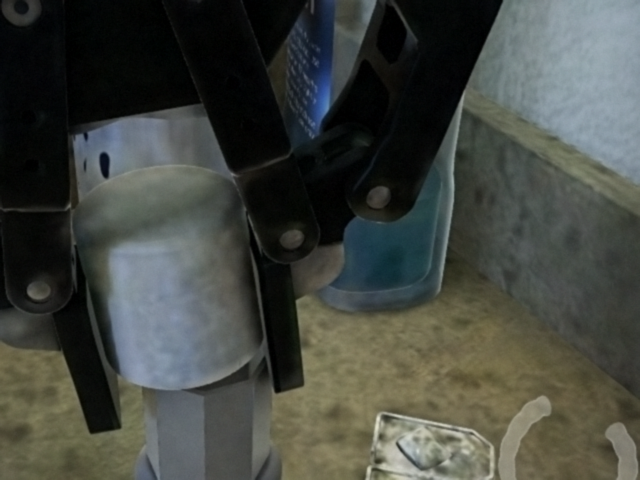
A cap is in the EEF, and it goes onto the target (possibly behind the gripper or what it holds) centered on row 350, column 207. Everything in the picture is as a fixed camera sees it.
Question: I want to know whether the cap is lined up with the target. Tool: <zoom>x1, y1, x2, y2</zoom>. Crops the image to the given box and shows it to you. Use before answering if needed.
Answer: <zoom>40, 120, 400, 480</zoom>
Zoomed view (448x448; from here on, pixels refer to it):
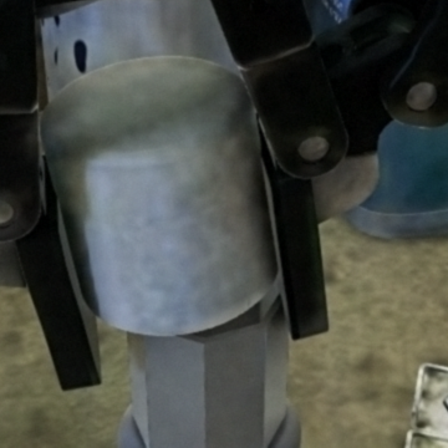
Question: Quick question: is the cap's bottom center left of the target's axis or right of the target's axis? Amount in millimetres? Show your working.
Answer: Bottom at [182, 276], target at [208, 287]
Gap along the axis ≈ 4.6 mm
Pushed straight on, it lands at [182, 296]
Its miss has a component of 25.7 px left
Scale that way ≈ 5.55 px/mm
Offset = 25.7 / 5.55 = 4.6 mm
Answer: left, 4.6 mm
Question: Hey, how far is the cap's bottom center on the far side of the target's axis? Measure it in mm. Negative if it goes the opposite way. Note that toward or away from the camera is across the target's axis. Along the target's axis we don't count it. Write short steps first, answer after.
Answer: Bottom at [182, 276], target at [208, 287]
Gap along the axis ≈ 4.6 mm
Pushed straight on, it lands at [182, 296]
Its miss has a component of 7.9 px towards the camera
Scale that way ≈ 3.55 px/mm
Offset = 7.9 / 3.55 = 2.2 mm
Answer: -2.2
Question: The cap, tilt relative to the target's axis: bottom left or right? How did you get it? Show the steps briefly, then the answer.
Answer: Bottom at [182, 276]
30 mm back along its center line: [155, 134]
If it were straight, that would be at [178, 133]
The difference has a component of 23.4 px left
At about 6.16 px/mm, that's 23.4 / 6.16 = 3.8 mm
Its rear end leans asin(3.8 / 30) = 7° that way, so its bottom points right
Answer: right
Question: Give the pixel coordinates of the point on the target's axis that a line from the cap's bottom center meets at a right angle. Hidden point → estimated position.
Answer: [208, 267]
